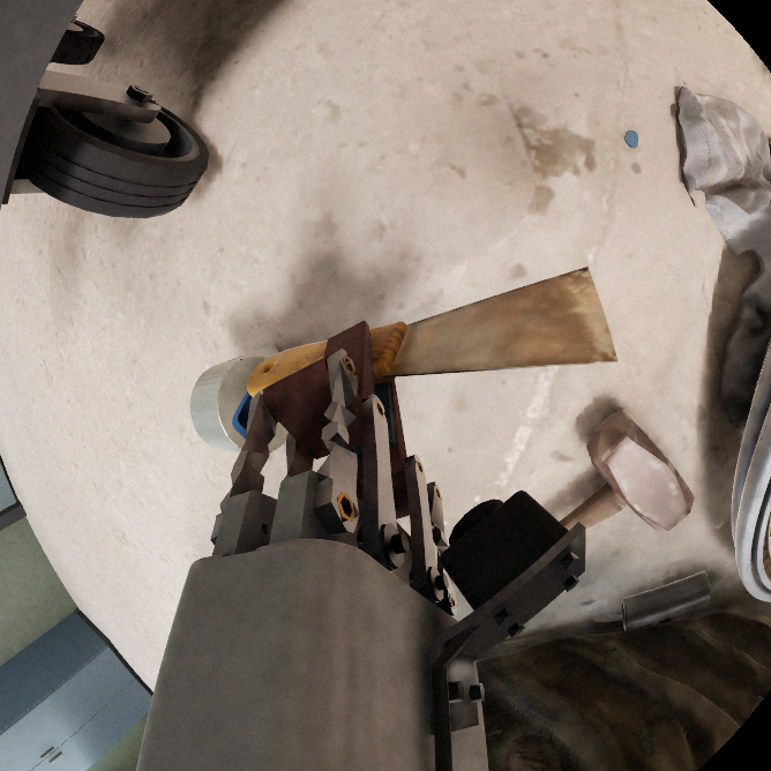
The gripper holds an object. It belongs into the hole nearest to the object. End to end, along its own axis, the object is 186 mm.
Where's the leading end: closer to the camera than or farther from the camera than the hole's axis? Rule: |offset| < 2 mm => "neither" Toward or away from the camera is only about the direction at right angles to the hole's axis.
Closer
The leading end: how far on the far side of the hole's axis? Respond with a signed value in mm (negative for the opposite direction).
-3.7
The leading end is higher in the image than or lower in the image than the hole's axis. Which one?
Higher
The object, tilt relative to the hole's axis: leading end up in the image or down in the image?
Down
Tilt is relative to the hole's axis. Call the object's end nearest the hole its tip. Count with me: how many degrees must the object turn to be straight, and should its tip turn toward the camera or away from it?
3 degrees, away from the camera.
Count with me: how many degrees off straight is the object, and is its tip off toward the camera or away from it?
3 degrees, toward the camera.
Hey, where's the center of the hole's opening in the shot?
(260, 404)
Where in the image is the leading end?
(259, 381)
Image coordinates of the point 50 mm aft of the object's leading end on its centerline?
(318, 367)
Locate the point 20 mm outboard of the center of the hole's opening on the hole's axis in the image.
(280, 403)
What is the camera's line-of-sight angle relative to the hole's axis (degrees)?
36°
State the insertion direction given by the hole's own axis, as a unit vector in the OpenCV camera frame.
[-0.76, 0.10, 0.65]
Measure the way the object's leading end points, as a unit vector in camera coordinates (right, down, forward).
[-0.78, 0.15, 0.61]
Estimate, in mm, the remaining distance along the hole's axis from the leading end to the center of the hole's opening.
6.9 mm
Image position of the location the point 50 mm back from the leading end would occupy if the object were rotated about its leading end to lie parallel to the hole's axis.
(316, 371)
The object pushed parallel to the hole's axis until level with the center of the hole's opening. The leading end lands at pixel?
(253, 382)
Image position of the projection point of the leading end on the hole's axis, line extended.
(267, 404)
